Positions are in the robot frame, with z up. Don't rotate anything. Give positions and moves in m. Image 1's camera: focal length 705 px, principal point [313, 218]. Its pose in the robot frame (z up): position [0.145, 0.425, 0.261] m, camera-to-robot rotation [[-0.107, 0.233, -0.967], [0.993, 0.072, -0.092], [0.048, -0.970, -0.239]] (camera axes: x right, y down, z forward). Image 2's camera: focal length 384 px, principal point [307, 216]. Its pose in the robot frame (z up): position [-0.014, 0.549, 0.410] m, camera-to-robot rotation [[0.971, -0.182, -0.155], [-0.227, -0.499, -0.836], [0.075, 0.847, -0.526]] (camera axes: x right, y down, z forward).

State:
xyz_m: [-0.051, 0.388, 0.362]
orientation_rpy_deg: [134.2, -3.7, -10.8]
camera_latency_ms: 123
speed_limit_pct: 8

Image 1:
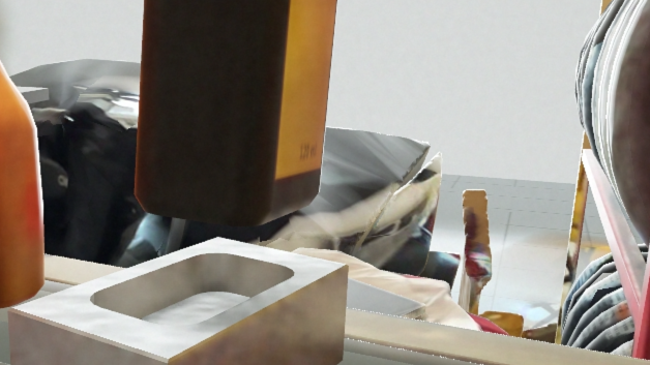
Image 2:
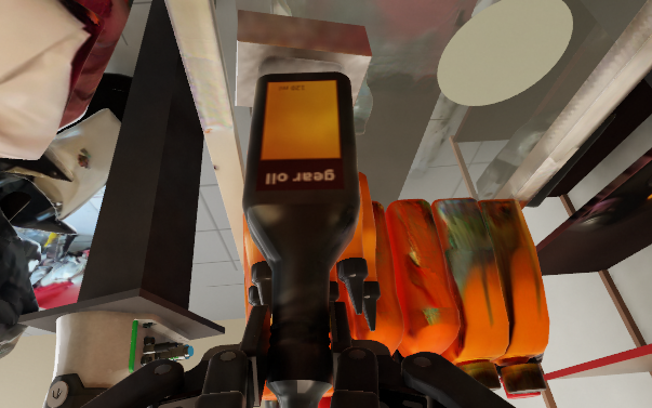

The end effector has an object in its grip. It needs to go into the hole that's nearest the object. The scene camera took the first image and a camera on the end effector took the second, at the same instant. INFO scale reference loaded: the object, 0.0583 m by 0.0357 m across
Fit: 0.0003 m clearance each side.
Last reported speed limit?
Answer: 8%
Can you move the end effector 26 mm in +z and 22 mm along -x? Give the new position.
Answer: [-0.073, 0.388, 0.388]
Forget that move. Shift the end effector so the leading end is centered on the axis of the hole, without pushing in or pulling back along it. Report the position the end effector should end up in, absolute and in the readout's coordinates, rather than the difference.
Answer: [-0.054, 0.378, 0.362]
